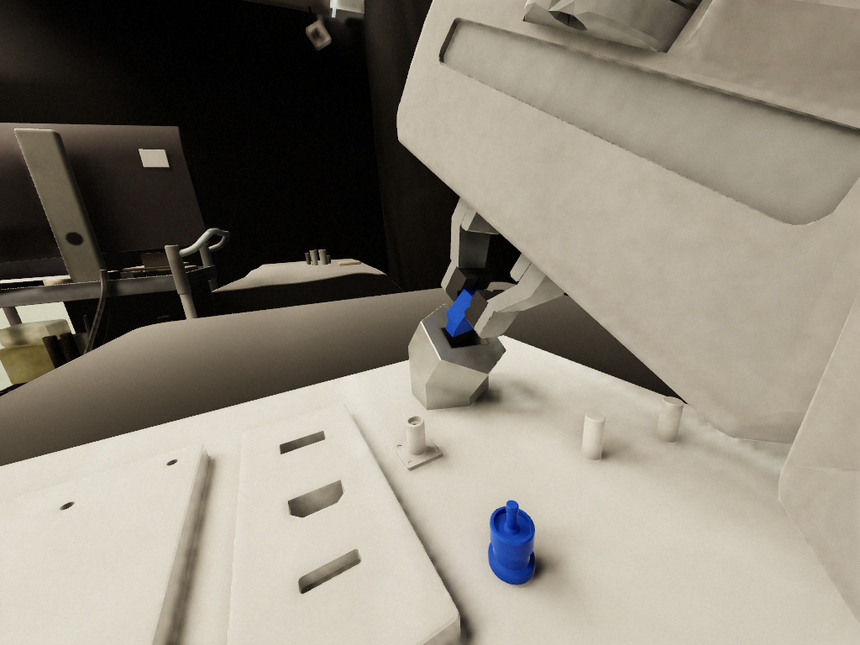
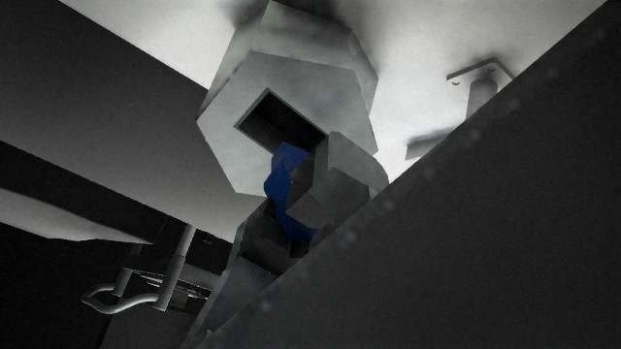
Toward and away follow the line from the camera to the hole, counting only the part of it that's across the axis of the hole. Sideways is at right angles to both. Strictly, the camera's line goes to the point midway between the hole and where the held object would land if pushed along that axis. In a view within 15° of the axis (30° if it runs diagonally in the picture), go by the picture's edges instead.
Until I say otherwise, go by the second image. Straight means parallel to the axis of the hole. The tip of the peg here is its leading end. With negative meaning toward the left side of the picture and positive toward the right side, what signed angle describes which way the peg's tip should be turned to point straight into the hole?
+3°
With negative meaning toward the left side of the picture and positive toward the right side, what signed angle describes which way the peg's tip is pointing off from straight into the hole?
-3°
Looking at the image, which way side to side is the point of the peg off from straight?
Left
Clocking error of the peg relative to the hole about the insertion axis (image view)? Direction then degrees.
CCW 10 deg
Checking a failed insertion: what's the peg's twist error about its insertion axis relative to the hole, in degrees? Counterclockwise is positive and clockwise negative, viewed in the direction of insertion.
10°
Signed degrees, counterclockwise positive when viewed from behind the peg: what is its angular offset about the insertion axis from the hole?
+10
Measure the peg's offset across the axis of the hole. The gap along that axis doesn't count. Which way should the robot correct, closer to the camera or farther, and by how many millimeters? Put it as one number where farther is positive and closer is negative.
-4 mm
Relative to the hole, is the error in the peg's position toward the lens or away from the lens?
Away from the lens
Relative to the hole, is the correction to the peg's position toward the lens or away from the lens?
Toward the lens
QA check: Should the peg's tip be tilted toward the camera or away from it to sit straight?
The tip should be tilted 7° away from the camera.
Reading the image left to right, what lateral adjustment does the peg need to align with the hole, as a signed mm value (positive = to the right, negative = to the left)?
-5 mm
